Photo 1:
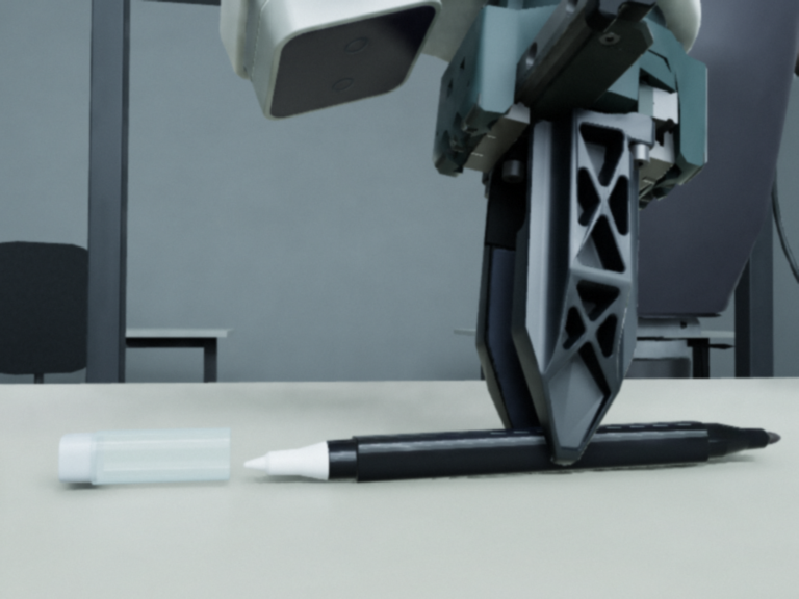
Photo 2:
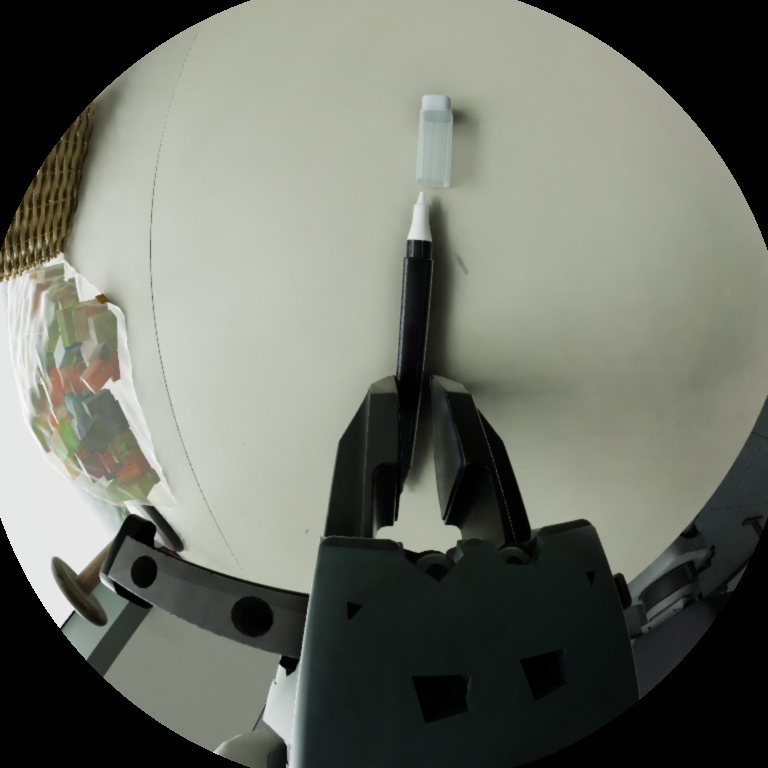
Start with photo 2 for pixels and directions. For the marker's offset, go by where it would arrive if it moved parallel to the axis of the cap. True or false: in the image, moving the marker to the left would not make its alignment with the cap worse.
False
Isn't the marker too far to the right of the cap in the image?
No
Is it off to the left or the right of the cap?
left
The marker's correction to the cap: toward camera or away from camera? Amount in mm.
Toward camera, 2 mm.
